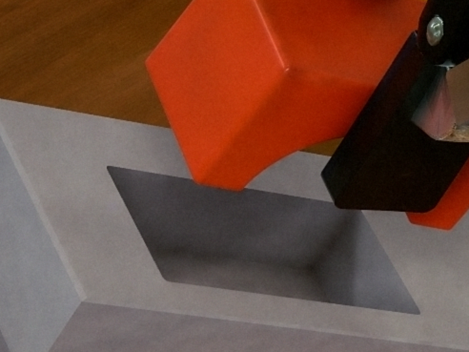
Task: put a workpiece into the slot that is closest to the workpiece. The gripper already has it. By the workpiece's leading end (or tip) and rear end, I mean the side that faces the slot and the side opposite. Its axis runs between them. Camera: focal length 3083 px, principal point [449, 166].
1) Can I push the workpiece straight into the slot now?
Not yet. Tilt the workpiece's rear end 5° to the left and 3° away from the viewer, pivoting on its leading end. Shift the workpiece 5 mm to the right and 6 mm away from the viewer. Then guide it straight in.
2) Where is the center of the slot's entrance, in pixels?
[266, 241]
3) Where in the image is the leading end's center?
[299, 149]
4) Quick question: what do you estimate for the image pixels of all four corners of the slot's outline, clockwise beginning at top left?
[104, 164], [359, 206], [422, 315], [164, 281]
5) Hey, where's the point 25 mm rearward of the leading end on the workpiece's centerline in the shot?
[377, 56]
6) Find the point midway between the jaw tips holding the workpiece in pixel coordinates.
[335, 122]
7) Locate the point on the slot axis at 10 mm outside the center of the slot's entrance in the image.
[293, 202]
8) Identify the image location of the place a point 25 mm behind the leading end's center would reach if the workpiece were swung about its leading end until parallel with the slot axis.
[370, 46]
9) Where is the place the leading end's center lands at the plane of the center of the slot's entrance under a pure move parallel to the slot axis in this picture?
[236, 239]
